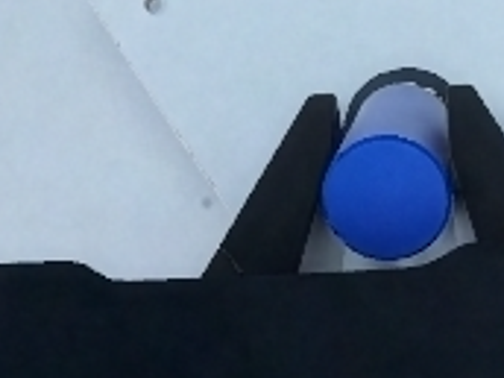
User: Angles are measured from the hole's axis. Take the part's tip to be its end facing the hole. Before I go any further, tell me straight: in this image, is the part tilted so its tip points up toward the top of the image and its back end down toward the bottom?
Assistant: Yes
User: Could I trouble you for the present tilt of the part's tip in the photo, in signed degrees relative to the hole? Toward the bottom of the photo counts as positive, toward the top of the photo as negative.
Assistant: -12.0°
